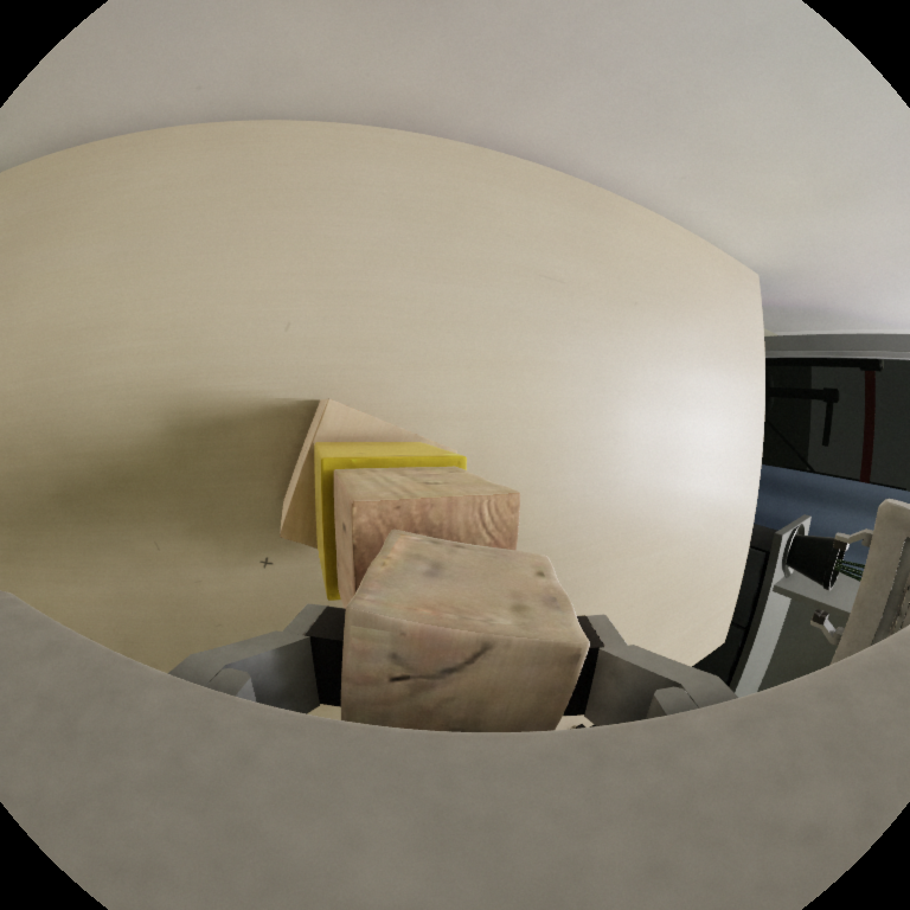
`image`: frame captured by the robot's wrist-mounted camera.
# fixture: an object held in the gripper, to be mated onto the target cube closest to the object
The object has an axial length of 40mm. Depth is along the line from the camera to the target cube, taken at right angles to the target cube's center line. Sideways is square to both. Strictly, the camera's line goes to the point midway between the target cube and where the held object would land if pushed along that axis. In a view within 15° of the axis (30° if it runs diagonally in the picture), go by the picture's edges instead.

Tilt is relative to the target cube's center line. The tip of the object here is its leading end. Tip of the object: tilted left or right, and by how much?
Right by 20°
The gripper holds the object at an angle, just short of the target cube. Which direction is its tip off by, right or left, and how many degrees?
Right, 20 degrees
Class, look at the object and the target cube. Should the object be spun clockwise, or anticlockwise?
anticlockwise
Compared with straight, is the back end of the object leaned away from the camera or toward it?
Toward the camera
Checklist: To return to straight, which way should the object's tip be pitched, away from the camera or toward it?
The tip should be pitched 15° toward the camera.
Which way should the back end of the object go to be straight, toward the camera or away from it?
Away from the camera, by 15°.
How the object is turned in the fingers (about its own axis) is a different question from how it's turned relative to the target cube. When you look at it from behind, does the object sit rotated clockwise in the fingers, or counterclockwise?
clockwise
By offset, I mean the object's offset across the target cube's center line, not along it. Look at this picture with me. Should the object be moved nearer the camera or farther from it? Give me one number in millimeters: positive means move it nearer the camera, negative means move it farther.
+3 mm
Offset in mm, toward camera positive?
-3 mm
